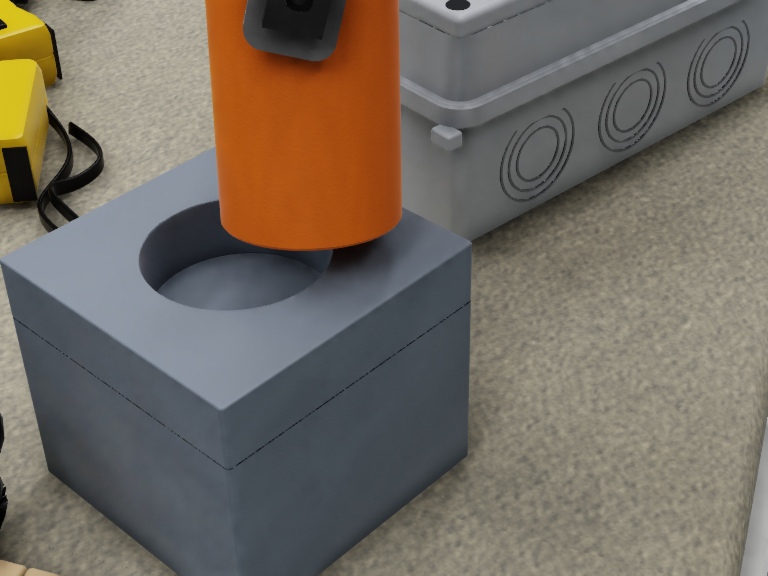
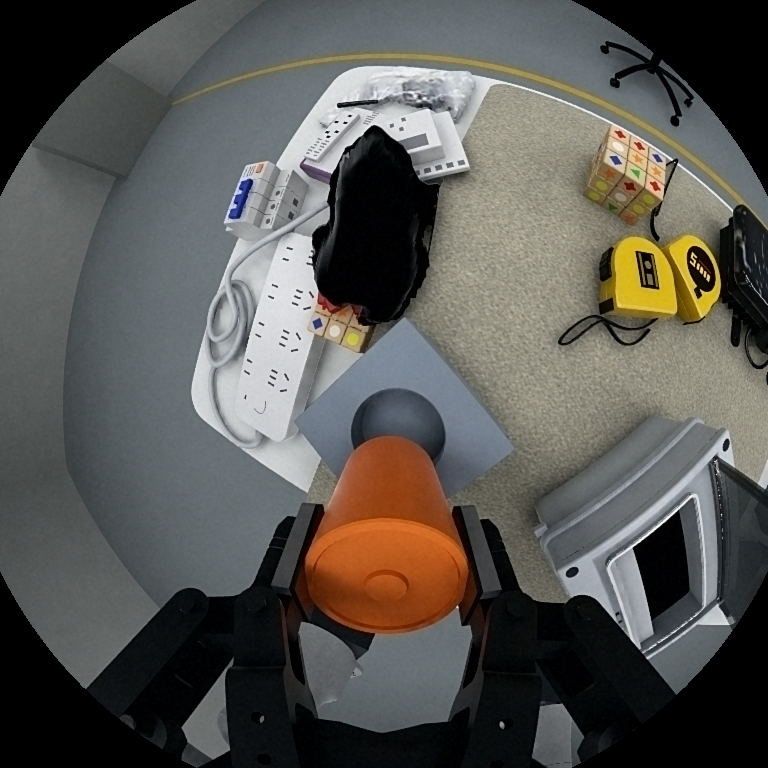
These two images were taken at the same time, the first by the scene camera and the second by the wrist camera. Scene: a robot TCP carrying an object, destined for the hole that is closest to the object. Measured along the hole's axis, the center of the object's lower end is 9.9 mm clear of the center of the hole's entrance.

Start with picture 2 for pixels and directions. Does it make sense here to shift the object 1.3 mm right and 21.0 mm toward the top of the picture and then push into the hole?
No. Swing the object's rear end 13 deg left, pivoting on its leading end. Then make that move, and guide it straight in.
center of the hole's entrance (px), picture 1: (236, 250)
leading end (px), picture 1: (311, 217)
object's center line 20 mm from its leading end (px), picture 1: (308, 145)
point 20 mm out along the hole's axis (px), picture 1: (229, 188)
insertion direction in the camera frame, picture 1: [0.02, 0.80, 0.60]
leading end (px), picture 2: (389, 479)
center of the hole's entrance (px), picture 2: (396, 436)
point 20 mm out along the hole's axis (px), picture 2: (387, 446)
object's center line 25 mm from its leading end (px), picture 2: (388, 501)
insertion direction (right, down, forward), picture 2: [0.26, -0.07, 0.96]
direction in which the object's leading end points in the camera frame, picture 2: [0.03, -0.09, 1.00]
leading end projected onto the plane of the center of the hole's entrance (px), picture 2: (393, 472)
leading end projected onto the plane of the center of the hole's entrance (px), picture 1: (313, 247)

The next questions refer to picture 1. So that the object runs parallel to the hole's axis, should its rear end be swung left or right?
left

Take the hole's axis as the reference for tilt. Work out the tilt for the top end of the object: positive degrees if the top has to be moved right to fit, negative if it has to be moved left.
-2°
